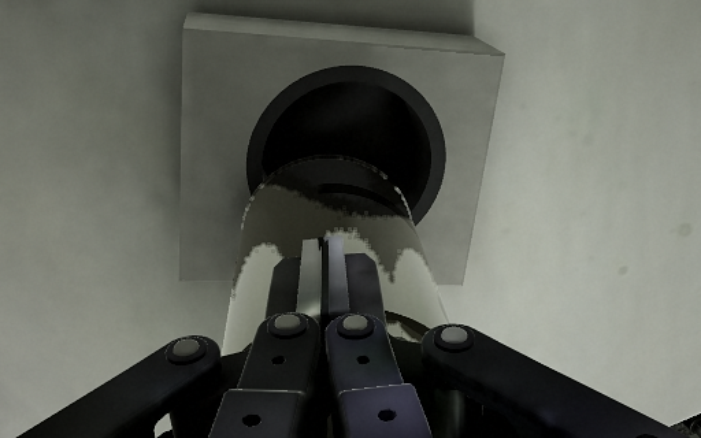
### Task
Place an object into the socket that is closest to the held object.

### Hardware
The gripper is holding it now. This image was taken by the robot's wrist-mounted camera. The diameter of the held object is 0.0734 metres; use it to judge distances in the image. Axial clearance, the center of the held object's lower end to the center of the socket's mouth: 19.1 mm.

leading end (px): (327, 236)
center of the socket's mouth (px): (348, 166)
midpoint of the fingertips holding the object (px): (328, 270)
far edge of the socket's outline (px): (373, 237)
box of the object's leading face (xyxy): [241, 154, 412, 310]
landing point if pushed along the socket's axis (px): (322, 218)
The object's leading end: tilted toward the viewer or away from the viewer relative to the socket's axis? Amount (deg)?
away, 2 degrees
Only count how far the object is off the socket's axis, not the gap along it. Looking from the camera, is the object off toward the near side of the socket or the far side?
Far side
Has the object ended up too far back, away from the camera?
Yes
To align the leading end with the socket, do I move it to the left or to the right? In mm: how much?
right, 19.0 mm
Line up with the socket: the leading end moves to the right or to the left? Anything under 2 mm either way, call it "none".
right
